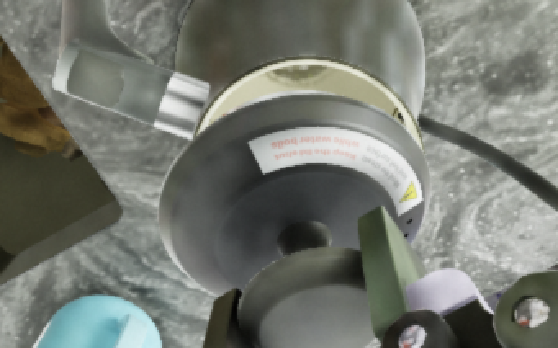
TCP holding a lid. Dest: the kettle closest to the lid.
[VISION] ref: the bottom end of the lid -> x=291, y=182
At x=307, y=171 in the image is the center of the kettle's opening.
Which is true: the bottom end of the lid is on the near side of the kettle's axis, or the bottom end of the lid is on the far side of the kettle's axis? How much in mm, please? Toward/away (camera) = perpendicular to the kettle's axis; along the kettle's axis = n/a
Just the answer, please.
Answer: 3.7 mm to the near side
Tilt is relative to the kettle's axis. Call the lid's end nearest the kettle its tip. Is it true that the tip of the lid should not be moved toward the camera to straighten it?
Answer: Yes
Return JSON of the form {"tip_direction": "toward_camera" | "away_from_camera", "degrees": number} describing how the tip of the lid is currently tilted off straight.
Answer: {"tip_direction": "toward_camera", "degrees": 16}
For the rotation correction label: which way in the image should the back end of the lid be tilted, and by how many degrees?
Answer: Left, 8°
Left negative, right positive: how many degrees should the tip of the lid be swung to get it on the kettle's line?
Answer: 8°
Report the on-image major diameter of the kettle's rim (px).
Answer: 222
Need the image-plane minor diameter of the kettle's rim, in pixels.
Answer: 203
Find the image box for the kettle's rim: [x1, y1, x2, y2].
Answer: [196, 65, 418, 269]
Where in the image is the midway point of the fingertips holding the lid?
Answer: x=318, y=283
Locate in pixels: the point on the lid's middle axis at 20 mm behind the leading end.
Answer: x=302, y=232
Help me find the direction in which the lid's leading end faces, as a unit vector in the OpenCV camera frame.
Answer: [-0.13, -0.46, 0.88]
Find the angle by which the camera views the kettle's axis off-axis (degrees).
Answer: 26
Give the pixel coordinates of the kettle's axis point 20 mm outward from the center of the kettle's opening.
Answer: x=309, y=202
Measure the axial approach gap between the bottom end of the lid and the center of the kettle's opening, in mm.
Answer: 14.1
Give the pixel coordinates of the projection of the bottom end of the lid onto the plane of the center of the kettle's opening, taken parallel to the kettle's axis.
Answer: x=291, y=162
